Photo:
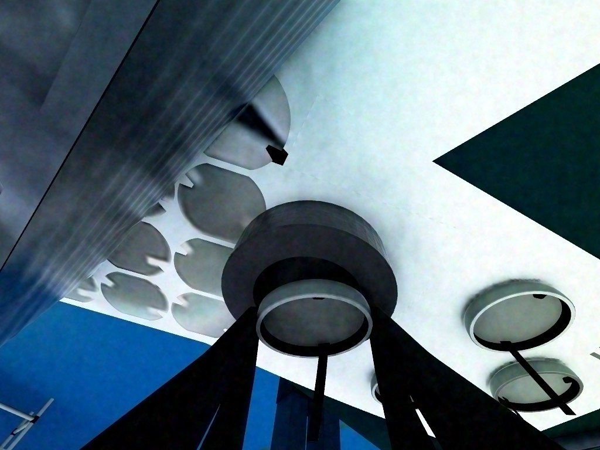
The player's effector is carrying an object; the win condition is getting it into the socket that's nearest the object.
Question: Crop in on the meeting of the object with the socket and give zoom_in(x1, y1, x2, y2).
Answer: zoom_in(170, 190, 430, 450)
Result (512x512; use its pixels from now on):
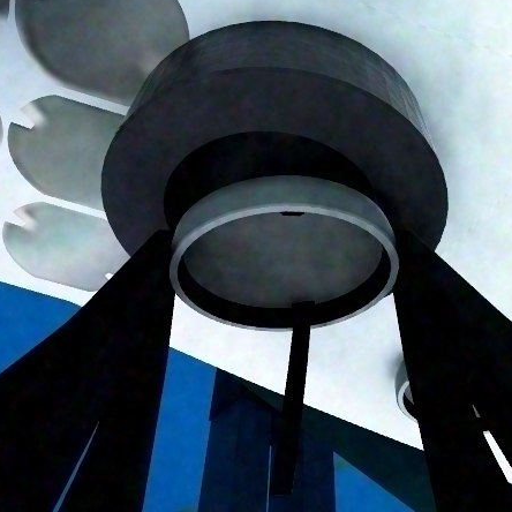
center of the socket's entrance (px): [269, 217]
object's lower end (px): [281, 239]
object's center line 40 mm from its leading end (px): [294, 463]
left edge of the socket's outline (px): [163, 208]
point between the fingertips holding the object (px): [282, 251]
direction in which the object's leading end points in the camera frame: [-0.01, -0.60, 0.80]
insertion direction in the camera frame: [0.09, -0.50, 0.86]
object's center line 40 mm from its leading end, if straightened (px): [270, 449]
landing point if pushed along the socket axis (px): [282, 218]
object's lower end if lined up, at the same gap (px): [267, 238]

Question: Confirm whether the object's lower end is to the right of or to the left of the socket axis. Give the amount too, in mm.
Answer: right, 3 mm

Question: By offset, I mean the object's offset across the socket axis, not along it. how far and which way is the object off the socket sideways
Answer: 3 mm right

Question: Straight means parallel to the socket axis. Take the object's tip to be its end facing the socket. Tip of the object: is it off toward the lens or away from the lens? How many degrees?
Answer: Toward the lens, 7°

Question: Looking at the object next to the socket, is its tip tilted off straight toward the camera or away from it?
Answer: Its tip is tilted off toward the camera.

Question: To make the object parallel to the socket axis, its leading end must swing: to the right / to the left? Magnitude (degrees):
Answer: right, 6°
